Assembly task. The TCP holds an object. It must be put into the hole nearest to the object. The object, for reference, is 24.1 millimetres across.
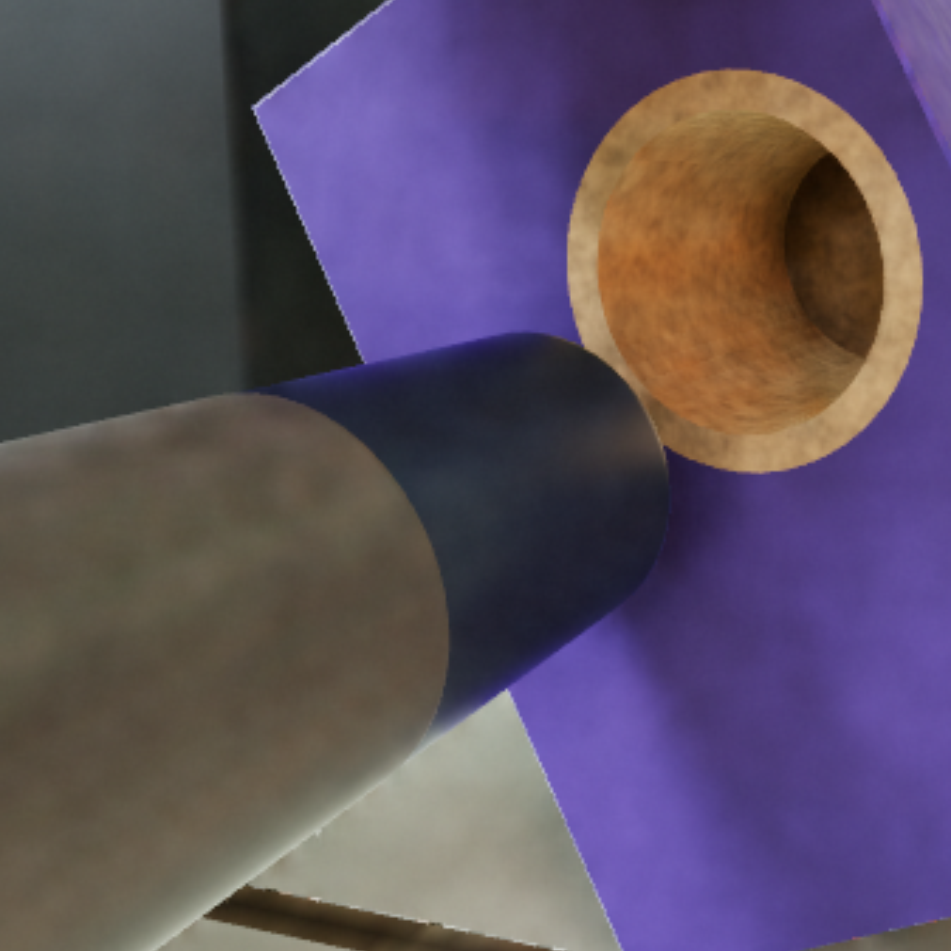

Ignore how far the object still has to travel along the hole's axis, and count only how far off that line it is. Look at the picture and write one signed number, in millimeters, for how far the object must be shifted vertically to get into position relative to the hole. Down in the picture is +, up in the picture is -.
-11.6 mm
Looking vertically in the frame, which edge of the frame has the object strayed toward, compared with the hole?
The bottom edge
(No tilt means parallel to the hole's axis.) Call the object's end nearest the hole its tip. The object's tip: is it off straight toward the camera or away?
Away, by 3.1°.
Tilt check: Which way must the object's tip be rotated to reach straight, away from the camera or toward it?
The tip must be rotated 3.1° toward the camera.
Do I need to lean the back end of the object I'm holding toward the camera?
No.
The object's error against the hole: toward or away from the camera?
Away
